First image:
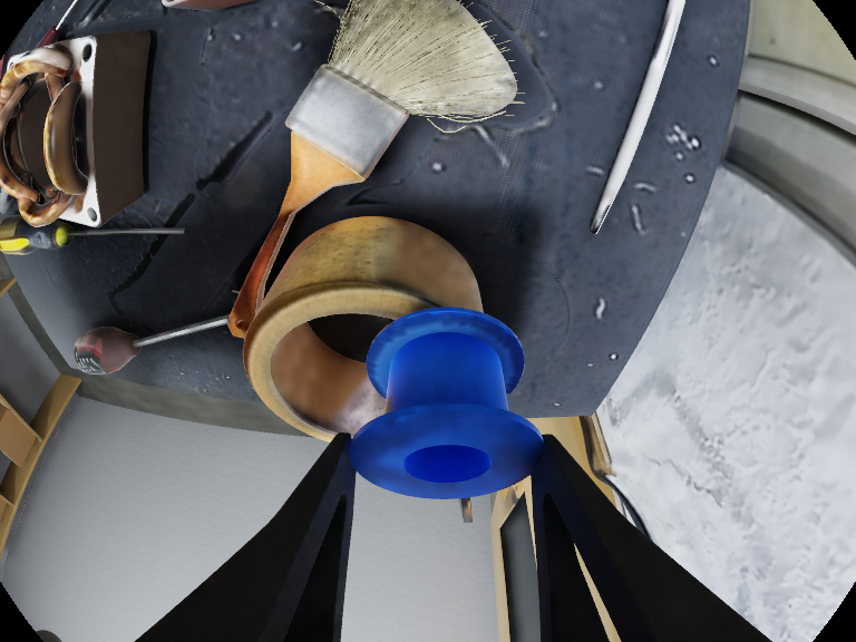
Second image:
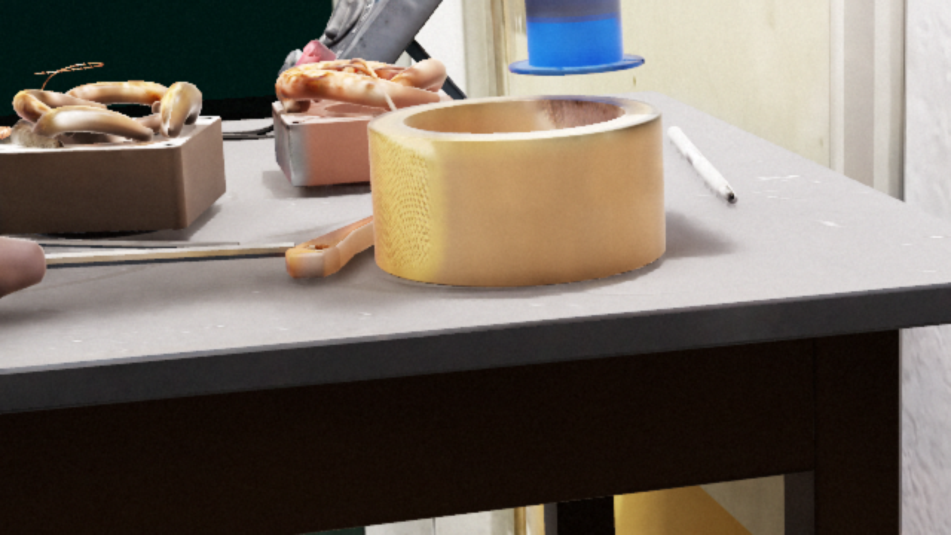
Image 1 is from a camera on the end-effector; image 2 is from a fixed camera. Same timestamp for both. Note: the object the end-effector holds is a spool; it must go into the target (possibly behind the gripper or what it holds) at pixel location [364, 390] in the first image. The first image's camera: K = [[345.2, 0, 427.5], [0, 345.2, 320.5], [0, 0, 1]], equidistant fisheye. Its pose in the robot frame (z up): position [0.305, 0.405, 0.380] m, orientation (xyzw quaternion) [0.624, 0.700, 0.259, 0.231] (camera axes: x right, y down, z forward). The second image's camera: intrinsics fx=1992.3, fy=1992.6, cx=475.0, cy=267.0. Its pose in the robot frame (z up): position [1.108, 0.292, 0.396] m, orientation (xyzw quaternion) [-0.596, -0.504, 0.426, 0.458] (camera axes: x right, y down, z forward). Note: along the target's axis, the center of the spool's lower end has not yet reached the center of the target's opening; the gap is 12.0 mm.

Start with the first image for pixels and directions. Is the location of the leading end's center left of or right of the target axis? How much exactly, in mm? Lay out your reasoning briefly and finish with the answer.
Leading end at (445, 368), target at (364, 390)
Gap along the axis ≈ 12.0 mm
Pushed straight in, it lands at (444, 342)
Its miss has a component of 76.1 px right
Scale that way ≈ 2.69 px/mm
Offset = 76.1 / 2.69 = 28.3 mm
Answer: 28.3 mm right
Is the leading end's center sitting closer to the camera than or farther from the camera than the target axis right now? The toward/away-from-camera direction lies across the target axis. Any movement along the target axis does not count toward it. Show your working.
The first image: leading end at (445, 368), target at (364, 390)
The second image: leading end at (576, 66), target at (515, 115)
Let g be the gap along the axis, d the offset away from the first image's camera, and s the offset to the right in the first image
s ≈ 28.3 mm
In the first image it looks -10.6 mm out along the axis: 0.8 g + 0.6 d - 0.08 s = -10.6
In the second image it looks 16.8 mm out along the axis: 0.99 g - 0.14 d + 0.02 s = 16.8
Solving: g = 12.1 mm, d = -30.1 mm
Answer: closer
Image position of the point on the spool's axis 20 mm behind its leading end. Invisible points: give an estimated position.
(447, 421)
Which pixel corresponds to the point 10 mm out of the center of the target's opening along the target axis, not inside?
(361, 410)
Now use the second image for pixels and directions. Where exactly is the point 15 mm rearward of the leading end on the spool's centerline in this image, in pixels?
(574, 26)
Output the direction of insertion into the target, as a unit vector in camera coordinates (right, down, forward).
[0.05, 0.97, 0.22]
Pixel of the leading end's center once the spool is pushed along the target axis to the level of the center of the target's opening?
(577, 99)
